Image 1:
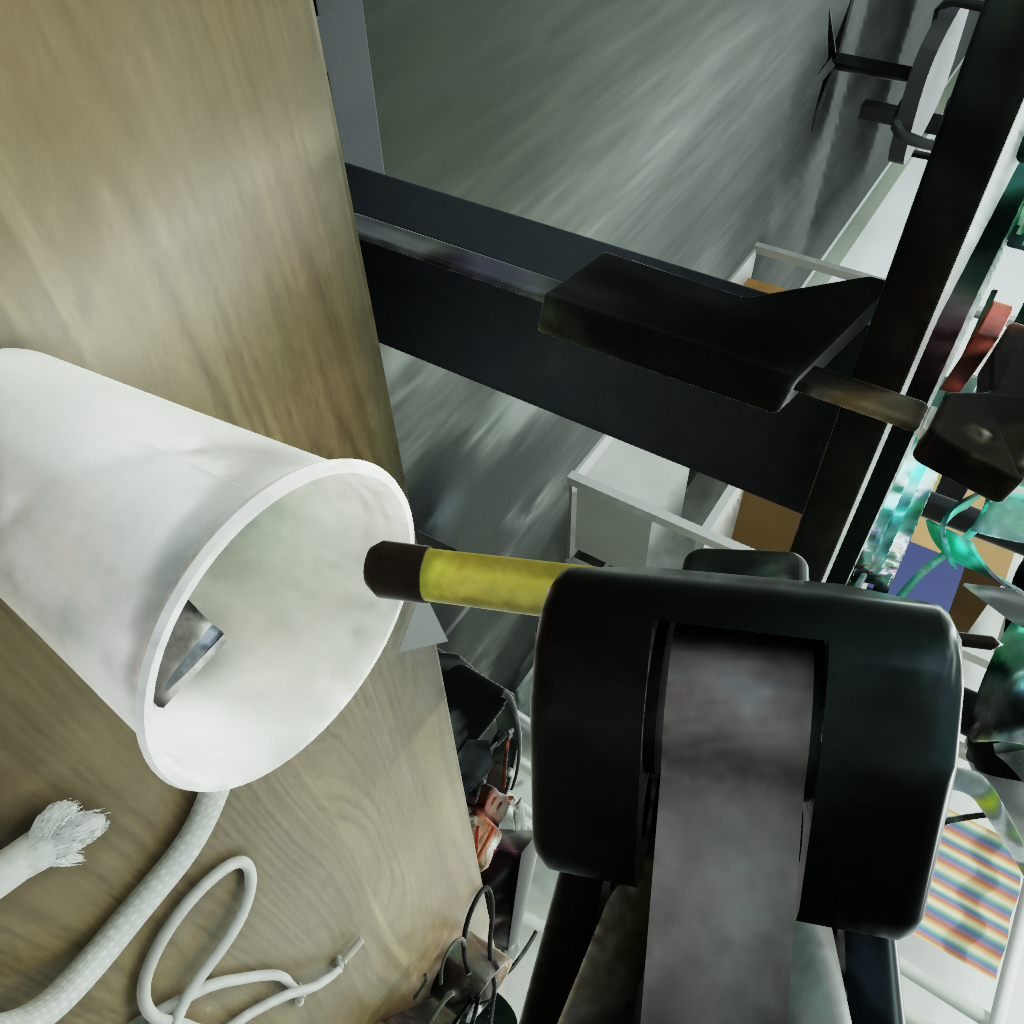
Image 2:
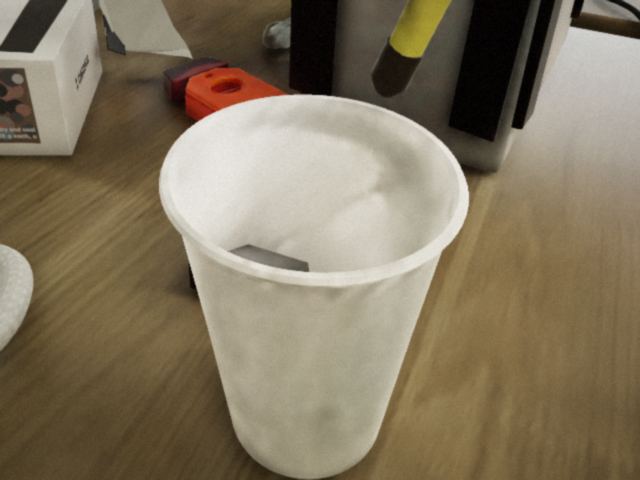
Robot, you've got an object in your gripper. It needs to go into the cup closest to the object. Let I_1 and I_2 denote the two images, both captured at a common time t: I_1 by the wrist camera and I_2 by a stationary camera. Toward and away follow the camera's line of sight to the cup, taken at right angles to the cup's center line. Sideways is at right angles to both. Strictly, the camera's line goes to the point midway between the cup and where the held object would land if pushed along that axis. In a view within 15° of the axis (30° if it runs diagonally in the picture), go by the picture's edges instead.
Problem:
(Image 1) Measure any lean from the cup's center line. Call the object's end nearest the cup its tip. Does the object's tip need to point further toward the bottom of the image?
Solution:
No

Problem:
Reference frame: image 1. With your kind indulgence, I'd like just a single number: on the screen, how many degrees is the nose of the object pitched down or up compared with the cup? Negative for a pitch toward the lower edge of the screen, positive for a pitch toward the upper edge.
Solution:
-18°

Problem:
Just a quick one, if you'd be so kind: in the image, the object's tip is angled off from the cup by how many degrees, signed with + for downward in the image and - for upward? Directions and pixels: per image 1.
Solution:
+18°

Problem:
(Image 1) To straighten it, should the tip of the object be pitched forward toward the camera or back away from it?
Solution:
The tip should be pitched back away from the camera.

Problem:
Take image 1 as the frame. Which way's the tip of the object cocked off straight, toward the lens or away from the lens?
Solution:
Toward

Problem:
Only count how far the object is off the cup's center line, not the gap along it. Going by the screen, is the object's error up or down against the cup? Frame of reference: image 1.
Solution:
The error is up on the screen.

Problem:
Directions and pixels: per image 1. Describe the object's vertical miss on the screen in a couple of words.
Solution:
Too far up

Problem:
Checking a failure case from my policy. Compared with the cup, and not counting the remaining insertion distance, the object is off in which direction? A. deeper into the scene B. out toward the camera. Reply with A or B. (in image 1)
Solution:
B
